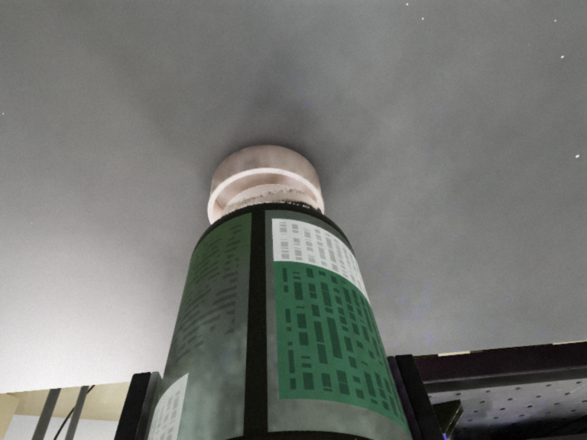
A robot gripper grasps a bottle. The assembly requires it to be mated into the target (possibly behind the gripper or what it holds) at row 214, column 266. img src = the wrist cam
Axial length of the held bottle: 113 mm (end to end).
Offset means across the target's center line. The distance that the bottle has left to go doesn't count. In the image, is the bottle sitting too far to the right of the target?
Yes

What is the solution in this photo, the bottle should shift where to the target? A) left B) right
A

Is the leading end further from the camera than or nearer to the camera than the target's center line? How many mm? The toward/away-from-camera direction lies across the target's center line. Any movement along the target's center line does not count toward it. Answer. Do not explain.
Further, 2 mm

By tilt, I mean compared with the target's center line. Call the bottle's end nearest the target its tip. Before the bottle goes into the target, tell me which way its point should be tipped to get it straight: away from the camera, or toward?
Toward
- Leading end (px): (272, 230)
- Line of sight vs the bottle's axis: 35 degrees
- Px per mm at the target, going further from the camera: 1.5
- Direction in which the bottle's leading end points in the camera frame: [-0.07, -0.55, 0.83]
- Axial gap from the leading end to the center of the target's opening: 8 mm
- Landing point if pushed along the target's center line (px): (271, 217)
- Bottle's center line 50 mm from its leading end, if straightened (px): (275, 331)
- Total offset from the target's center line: 3 mm
